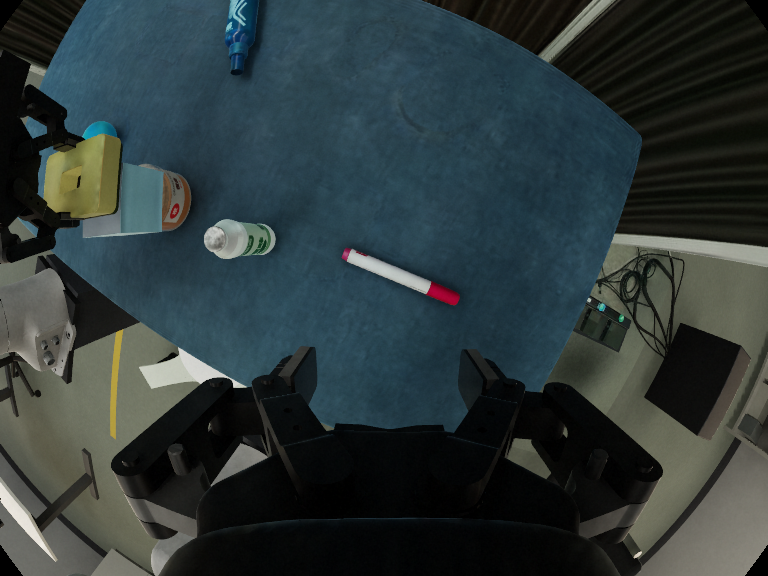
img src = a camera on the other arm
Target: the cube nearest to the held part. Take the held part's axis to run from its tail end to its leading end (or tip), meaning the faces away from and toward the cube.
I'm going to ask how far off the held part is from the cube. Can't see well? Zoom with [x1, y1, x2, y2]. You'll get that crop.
[10, 80, 190, 260]
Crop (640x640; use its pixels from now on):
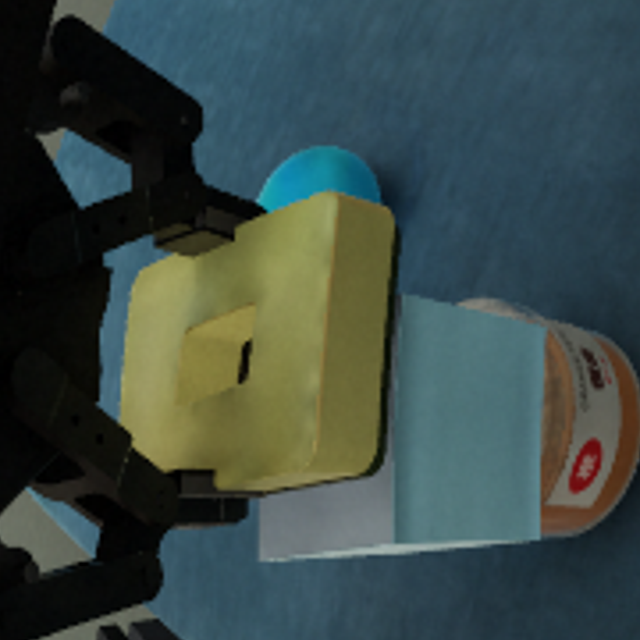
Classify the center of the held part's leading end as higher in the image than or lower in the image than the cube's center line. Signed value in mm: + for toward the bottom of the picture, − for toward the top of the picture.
-16
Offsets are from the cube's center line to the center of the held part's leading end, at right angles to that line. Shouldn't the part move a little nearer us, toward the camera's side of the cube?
Yes
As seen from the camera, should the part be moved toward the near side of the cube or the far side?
near
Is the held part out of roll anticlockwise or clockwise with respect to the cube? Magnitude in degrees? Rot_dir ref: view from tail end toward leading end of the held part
1° clockwise
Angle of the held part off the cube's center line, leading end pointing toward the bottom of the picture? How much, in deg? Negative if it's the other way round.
0
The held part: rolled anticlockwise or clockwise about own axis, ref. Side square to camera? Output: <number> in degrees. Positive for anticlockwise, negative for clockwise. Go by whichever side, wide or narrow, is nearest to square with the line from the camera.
12
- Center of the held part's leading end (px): (278, 373)
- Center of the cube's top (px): (321, 432)
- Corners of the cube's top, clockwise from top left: (264, 333), (402, 290), (393, 545), (257, 563)
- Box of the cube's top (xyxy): [257, 290, 402, 563]
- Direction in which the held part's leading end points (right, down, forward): [0.01, -0.16, 0.99]
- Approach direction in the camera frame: [0.01, -0.16, 0.99]
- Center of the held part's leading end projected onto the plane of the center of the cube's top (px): (320, 377)
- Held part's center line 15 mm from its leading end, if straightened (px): (239, 369)
